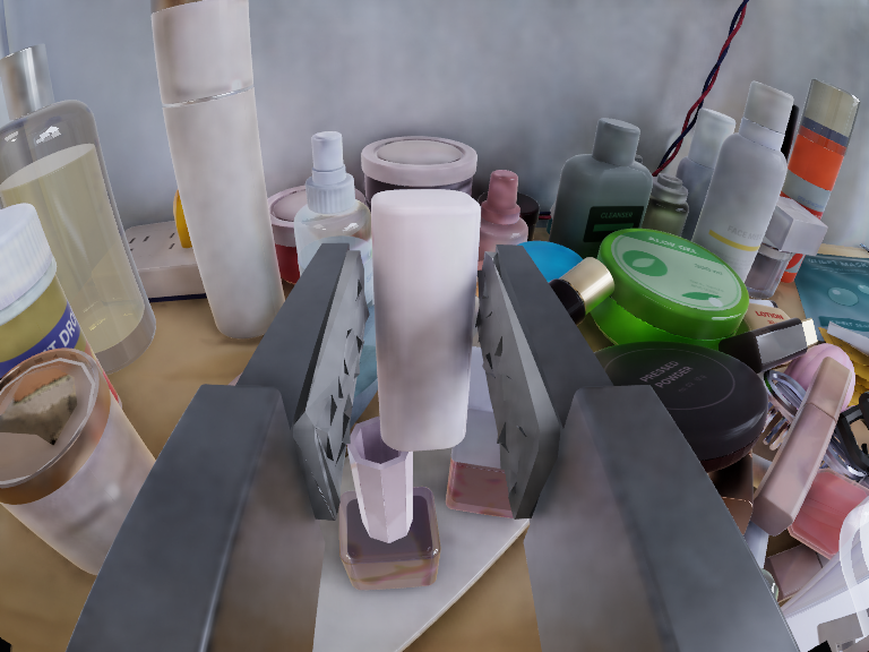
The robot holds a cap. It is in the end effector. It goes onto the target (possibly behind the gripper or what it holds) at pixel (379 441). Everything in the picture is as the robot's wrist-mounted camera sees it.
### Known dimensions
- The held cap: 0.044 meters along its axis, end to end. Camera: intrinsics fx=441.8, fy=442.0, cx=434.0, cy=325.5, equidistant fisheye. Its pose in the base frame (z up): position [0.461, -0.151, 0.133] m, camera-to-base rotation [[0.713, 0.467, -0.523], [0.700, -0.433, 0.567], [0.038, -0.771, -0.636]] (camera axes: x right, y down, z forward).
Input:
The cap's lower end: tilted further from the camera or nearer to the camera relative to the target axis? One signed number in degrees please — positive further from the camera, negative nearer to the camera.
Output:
-12.5
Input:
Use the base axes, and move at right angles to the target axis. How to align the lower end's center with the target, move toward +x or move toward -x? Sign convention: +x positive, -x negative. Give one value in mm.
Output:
-7.5
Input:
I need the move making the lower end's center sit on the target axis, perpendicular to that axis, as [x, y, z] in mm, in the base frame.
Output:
[-7.5, -5.0, 0.0]
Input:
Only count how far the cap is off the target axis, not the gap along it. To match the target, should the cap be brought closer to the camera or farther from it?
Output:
Farther
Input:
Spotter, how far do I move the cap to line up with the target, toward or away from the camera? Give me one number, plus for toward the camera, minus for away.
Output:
-2.3 mm
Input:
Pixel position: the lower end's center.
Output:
[421, 423]
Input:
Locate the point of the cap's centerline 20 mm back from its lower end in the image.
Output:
[422, 333]
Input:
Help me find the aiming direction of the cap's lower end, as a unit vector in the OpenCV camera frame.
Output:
[-0.02, 0.89, 0.45]
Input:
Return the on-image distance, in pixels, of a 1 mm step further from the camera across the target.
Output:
3.8
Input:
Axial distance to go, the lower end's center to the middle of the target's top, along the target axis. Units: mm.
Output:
9.1 mm
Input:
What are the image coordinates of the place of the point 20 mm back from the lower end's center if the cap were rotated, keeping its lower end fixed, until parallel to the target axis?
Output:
[423, 348]
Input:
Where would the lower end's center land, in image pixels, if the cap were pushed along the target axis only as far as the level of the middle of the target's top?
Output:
[420, 449]
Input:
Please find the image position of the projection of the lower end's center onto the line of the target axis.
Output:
[377, 415]
